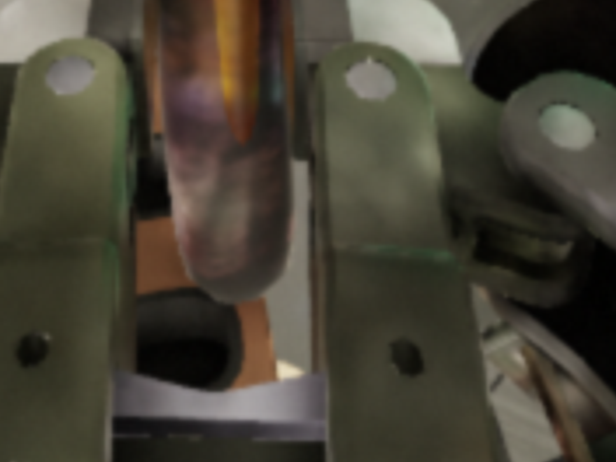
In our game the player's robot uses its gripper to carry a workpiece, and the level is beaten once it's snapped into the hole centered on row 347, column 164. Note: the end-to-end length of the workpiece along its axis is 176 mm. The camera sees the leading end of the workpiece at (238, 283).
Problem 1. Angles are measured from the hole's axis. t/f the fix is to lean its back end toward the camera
false
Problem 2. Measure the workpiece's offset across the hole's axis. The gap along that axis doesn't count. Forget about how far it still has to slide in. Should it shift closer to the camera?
Yes
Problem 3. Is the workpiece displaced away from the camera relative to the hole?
Yes
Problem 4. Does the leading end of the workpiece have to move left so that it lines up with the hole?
yes
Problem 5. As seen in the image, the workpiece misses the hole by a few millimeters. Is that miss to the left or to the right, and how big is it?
To the right, 15.8 mm
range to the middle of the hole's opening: 20.9 cm
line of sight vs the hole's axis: 32°
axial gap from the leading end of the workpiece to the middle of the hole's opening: 2.3 mm
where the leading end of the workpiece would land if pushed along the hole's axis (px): (239, 290)
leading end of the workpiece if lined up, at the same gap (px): (162, 339)
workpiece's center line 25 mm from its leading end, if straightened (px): (220, 194)
